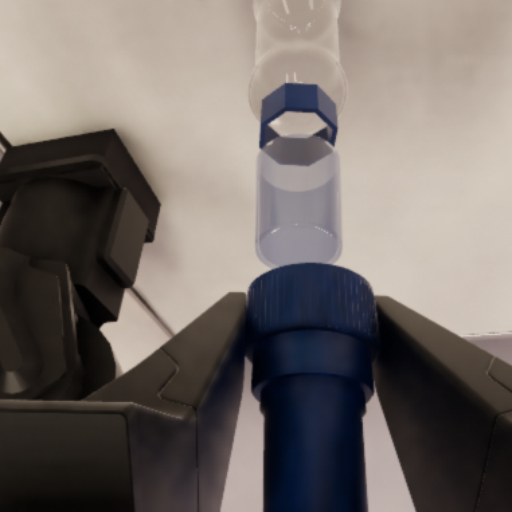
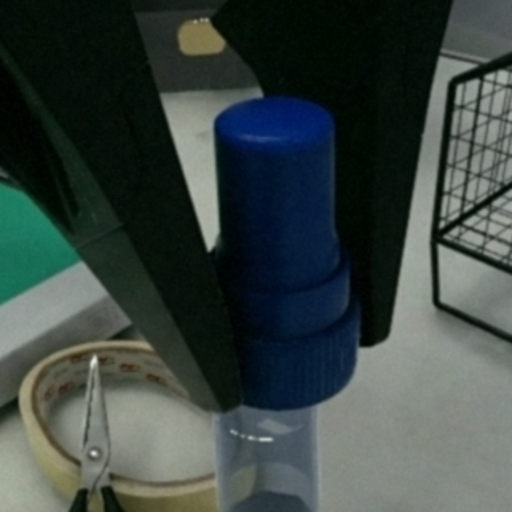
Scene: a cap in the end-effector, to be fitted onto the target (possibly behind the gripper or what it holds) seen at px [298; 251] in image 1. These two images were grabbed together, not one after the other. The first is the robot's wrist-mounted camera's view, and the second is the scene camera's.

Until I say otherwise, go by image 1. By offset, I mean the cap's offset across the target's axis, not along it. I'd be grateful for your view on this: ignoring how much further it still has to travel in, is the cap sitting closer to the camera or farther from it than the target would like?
farther
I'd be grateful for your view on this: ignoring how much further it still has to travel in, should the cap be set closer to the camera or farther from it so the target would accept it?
closer
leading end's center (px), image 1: (309, 297)
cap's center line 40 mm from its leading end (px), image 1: (314, 500)
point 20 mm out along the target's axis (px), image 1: (299, 331)
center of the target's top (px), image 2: (264, 402)
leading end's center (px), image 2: (280, 360)
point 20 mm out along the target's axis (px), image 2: (260, 318)
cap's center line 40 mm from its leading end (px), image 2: (274, 150)
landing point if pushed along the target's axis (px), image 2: (281, 403)
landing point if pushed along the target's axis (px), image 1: (308, 257)
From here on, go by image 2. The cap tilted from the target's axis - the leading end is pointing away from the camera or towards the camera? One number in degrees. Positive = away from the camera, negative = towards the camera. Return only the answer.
-1
